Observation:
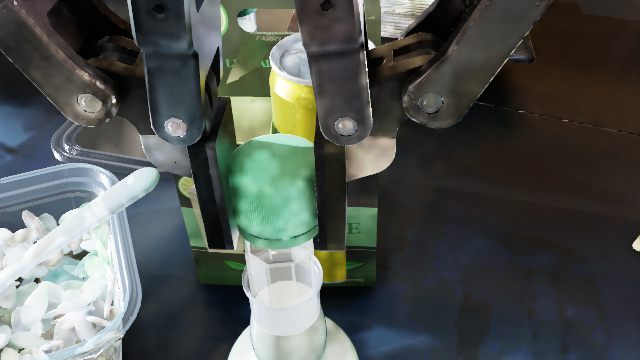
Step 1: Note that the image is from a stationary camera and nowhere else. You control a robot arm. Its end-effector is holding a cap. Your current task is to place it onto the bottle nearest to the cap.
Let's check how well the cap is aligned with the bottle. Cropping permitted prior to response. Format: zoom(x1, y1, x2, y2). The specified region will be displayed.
zoom(190, 120, 360, 290)
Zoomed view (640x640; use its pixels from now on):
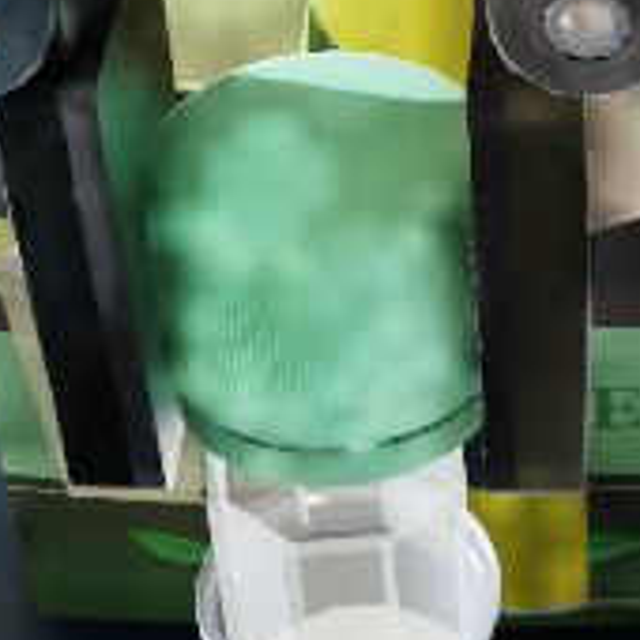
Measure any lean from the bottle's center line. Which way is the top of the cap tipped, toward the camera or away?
away
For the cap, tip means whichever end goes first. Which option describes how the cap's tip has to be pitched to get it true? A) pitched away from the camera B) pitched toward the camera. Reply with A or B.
A
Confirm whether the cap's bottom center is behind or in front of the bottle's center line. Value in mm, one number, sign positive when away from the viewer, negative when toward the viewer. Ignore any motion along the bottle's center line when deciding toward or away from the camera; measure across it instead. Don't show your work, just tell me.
3
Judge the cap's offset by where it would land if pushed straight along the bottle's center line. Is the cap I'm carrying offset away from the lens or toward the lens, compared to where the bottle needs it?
It's offset away from the lens.
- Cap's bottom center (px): [341, 372]
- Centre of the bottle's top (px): [335, 457]
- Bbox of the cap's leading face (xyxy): [175, 268, 507, 488]
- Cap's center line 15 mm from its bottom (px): [326, 212]
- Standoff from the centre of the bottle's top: 6 mm
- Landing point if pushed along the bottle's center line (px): [347, 429]
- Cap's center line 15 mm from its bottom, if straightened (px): [326, 219]
